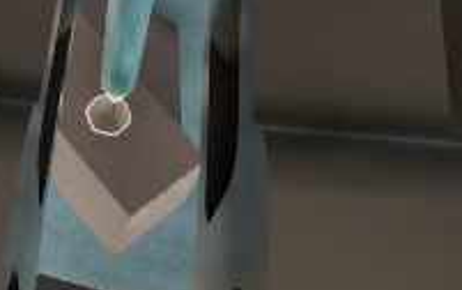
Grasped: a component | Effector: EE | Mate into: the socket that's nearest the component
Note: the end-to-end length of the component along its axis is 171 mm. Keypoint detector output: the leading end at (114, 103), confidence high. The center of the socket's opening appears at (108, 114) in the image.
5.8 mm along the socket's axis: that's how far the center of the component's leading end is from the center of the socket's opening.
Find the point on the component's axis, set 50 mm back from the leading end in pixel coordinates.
(128, 17)
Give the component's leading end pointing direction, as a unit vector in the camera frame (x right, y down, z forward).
[-0.10, 0.37, 0.92]
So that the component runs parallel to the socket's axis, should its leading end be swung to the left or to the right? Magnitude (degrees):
left, 2°
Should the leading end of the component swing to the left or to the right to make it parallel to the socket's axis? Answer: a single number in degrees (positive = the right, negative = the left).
-2
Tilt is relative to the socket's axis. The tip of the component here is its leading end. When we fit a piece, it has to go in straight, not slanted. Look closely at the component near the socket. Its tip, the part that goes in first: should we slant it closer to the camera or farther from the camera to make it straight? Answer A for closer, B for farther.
A
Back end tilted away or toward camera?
toward
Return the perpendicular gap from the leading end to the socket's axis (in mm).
1 mm
